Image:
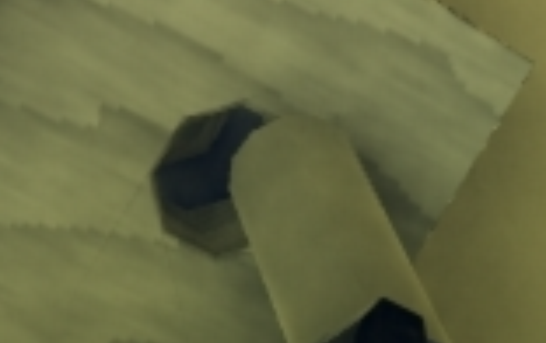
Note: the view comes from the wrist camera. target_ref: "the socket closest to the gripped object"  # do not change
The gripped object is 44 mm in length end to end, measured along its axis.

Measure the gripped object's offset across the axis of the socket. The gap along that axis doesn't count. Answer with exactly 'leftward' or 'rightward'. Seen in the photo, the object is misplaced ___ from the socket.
rightward

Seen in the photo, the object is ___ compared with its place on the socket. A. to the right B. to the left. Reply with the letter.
A

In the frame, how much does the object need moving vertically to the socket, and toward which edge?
1 mm, toward the bottom edge

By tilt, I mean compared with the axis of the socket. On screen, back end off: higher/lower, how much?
Lower, 12.8°

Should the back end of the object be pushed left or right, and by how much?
Right, 1.6°

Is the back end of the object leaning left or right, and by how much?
Left, 1.6°

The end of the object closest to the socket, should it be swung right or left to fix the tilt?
It should be swung left.
